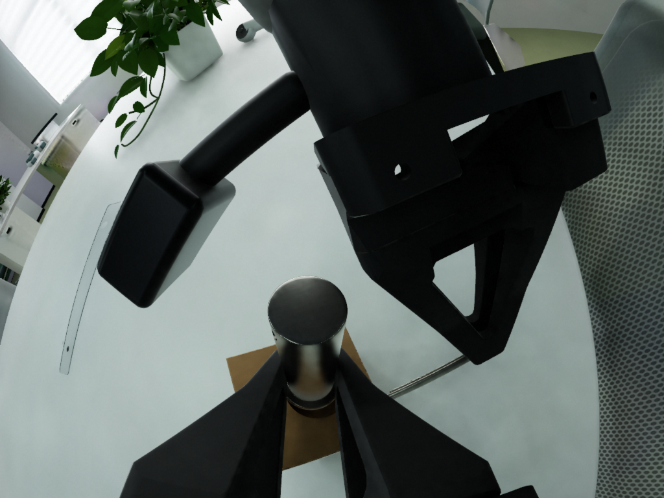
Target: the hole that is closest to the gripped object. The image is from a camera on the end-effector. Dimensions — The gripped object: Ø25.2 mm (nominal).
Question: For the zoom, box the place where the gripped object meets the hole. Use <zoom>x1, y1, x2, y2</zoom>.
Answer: <zoom>230, 270, 400, 440</zoom>
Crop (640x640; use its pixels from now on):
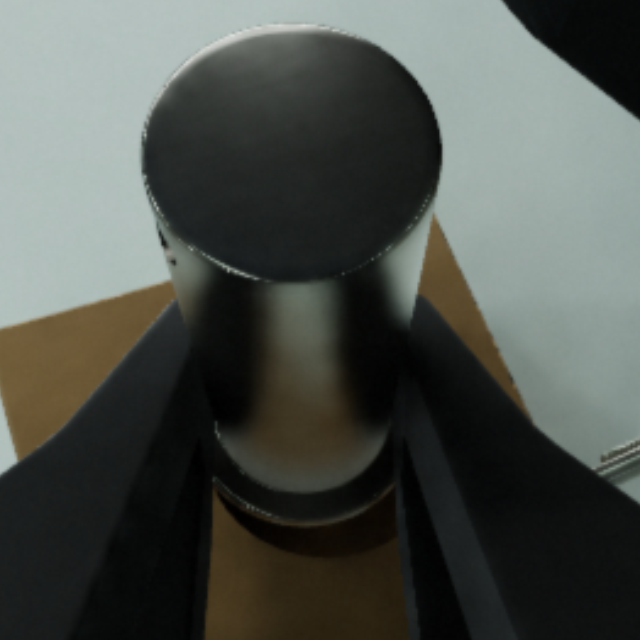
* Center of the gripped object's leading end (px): [303, 418]
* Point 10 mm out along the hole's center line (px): [326, 418]
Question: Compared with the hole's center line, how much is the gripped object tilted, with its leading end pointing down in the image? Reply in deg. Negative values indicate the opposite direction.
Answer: 0
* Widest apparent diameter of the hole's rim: 244 px
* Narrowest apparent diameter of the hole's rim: 227 px
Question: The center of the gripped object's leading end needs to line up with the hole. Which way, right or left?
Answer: Right
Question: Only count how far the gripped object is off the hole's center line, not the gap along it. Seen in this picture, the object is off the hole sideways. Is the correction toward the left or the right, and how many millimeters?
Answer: Toward the right, 2.5 mm
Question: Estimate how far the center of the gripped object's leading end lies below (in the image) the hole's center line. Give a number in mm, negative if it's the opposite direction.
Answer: -0.4
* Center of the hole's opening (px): [325, 440]
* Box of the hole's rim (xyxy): [203, 329, 447, 556]
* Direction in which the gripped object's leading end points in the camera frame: [-0.05, 0.64, 0.76]
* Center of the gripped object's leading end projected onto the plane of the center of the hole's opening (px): [303, 437]
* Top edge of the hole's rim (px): [327, 329]
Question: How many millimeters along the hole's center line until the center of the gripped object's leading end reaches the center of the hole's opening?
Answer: Hard to tell from nearly end-on: about 0 to 11 mm. A side view would settle it.
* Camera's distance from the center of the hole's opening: 13.9 cm
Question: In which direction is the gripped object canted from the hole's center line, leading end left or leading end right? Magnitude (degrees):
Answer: 0 degrees
